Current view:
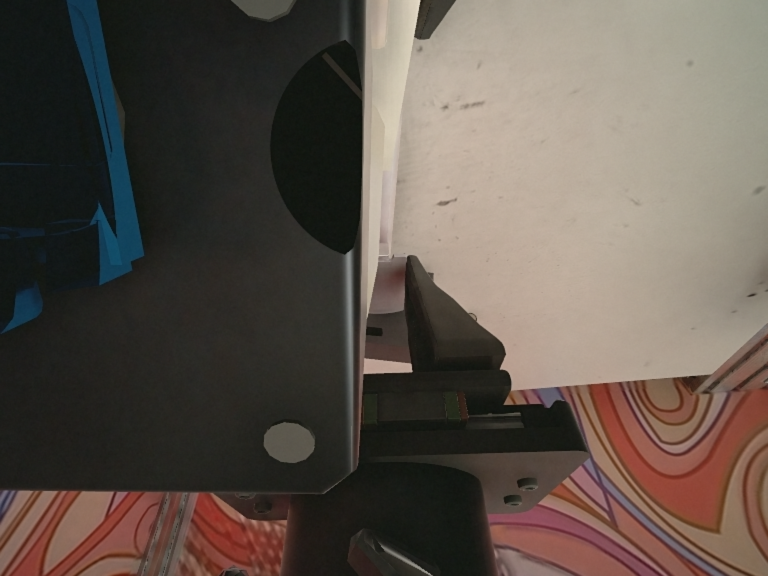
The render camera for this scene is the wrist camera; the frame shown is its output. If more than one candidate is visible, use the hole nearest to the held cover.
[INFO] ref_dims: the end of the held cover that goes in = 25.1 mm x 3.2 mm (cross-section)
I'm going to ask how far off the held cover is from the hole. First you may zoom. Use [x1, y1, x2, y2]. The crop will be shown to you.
[320, 190, 490, 360]
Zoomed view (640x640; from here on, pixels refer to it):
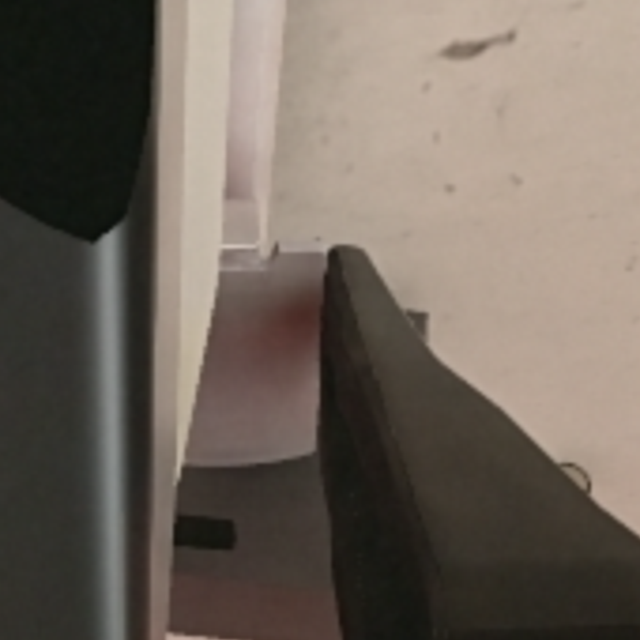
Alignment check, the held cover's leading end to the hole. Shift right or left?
left
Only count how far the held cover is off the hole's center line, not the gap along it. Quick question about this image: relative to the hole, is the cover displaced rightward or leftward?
It's displaced rightward.
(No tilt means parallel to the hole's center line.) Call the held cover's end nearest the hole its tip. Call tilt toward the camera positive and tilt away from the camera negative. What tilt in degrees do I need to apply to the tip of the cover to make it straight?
+7°
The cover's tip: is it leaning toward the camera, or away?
away
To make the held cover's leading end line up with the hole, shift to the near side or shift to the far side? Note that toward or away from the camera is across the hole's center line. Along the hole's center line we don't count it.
near side
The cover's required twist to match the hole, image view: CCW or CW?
CW
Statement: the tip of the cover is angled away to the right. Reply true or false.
true
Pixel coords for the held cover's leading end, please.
(235, 458)
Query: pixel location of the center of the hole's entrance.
(149, 527)
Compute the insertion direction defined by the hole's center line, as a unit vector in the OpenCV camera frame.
[-0.06, 0.57, 0.82]
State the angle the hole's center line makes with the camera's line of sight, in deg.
28°
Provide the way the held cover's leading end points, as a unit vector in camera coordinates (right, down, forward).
[0.02, 0.47, 0.88]
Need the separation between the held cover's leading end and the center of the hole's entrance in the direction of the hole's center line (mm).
7.2 mm
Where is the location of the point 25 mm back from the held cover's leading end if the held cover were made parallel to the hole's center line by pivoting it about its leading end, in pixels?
(246, 369)
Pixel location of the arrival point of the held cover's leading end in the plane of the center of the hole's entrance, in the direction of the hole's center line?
(233, 480)
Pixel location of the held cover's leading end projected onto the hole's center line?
(150, 505)
